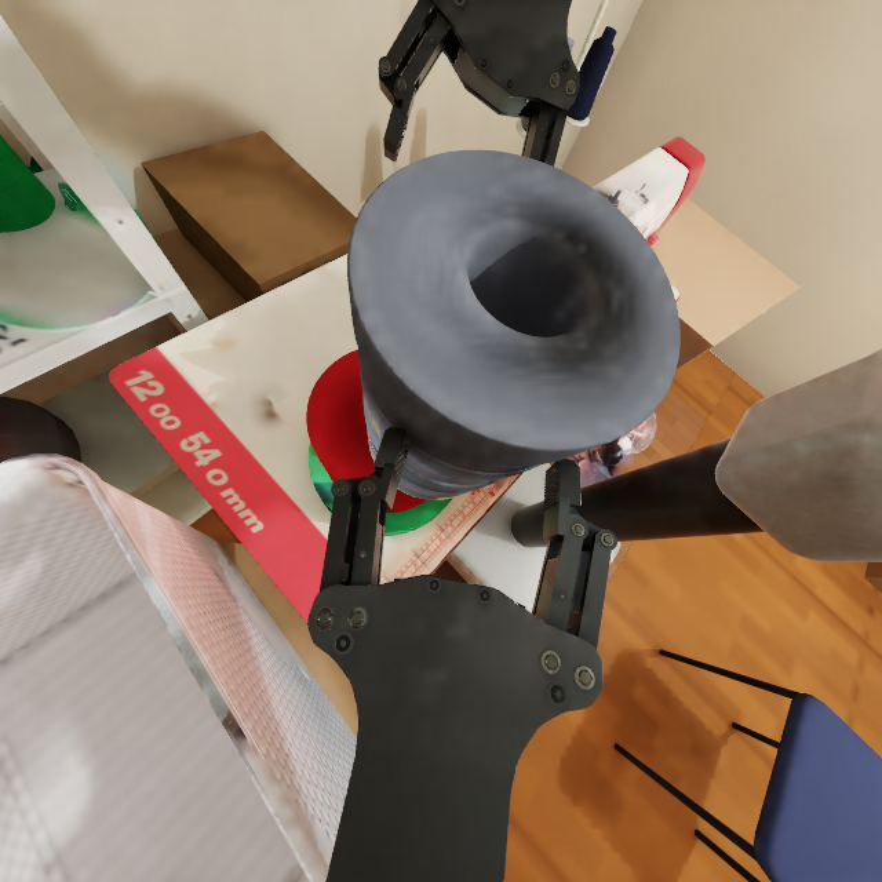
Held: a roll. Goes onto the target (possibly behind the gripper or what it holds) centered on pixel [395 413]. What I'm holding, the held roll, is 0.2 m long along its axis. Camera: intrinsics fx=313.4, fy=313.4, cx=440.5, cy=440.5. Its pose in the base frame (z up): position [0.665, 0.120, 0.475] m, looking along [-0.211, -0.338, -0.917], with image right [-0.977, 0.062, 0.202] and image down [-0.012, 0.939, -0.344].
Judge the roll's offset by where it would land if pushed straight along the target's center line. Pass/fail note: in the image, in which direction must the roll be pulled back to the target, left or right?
Left
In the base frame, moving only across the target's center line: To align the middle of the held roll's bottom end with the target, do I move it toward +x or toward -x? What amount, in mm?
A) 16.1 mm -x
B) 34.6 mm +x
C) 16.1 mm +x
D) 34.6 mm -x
B
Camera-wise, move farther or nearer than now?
Farther
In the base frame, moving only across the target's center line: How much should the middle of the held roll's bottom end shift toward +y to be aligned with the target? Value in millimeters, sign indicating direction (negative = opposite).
-30.7
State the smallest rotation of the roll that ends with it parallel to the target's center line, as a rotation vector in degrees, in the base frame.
[5, -1, 0]
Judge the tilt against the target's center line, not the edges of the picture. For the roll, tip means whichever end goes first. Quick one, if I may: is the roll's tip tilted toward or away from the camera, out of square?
Away
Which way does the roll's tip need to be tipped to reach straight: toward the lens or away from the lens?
Toward the lens, by 5°.
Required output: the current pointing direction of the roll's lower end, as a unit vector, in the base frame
[-0.01, -0.08, -1.00]
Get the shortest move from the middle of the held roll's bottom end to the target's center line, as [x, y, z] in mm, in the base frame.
[34.6, -30.7, 0.0]
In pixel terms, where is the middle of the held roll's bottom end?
x=433, y=435
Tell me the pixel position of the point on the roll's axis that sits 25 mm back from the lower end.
x=438, y=427
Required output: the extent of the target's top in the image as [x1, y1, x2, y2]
[306, 344, 475, 496]
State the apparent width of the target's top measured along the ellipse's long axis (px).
170
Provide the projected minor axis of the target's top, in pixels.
152
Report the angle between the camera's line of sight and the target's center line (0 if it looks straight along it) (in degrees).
25
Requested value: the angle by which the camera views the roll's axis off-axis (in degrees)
19
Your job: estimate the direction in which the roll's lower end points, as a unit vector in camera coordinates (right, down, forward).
[-0.20, 0.27, 0.94]
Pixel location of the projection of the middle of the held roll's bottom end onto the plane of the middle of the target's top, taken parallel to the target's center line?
x=430, y=442
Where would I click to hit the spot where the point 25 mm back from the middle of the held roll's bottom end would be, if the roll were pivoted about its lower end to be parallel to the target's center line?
x=438, y=425
